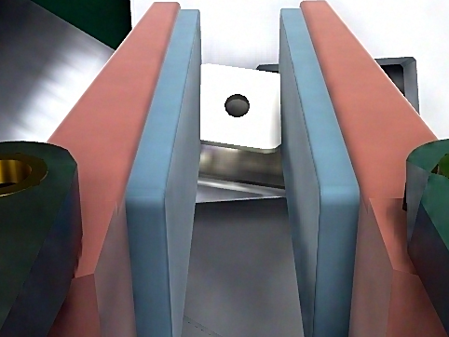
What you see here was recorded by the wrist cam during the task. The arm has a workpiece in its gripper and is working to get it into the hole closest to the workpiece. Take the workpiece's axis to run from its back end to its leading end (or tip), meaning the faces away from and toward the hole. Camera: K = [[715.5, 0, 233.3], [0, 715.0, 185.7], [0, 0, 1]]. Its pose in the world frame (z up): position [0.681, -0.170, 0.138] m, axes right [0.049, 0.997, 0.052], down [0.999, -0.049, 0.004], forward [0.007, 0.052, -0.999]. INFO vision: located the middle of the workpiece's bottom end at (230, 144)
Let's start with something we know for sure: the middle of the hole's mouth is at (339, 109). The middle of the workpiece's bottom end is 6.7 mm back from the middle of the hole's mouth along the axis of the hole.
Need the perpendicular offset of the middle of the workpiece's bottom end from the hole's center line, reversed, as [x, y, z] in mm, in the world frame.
[-5.6, 19.9, 0.0]

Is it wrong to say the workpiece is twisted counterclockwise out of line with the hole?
Yes

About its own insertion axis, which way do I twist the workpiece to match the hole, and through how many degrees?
Counterclockwise, through 12.8 degrees.

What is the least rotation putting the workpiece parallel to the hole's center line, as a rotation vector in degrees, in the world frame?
[-3, 17, 0]

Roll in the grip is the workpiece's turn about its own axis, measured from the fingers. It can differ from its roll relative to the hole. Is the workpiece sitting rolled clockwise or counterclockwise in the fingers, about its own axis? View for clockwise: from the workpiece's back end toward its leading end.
clockwise

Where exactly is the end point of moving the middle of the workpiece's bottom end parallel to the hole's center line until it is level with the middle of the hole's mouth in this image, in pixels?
(228, 146)

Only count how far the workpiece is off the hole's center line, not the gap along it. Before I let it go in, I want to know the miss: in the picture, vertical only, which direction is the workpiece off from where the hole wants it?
Down

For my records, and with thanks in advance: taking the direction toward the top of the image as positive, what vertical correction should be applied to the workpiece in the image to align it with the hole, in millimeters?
+6.6 mm

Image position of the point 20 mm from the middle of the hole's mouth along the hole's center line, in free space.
(366, 95)

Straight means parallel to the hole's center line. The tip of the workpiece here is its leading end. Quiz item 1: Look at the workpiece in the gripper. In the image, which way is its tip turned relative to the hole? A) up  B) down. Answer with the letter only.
B

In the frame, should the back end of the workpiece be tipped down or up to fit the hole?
down

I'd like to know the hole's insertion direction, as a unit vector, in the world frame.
[0.00, 0.00, -1.00]

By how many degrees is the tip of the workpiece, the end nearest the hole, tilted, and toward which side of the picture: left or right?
3.4° to the right

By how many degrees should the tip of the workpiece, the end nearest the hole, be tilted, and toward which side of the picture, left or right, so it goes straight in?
3.4° to the left

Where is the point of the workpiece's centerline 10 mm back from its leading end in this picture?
(229, 122)

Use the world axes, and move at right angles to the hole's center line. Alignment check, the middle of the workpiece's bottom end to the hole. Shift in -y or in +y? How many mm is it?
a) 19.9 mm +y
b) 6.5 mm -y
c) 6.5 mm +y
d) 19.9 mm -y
a
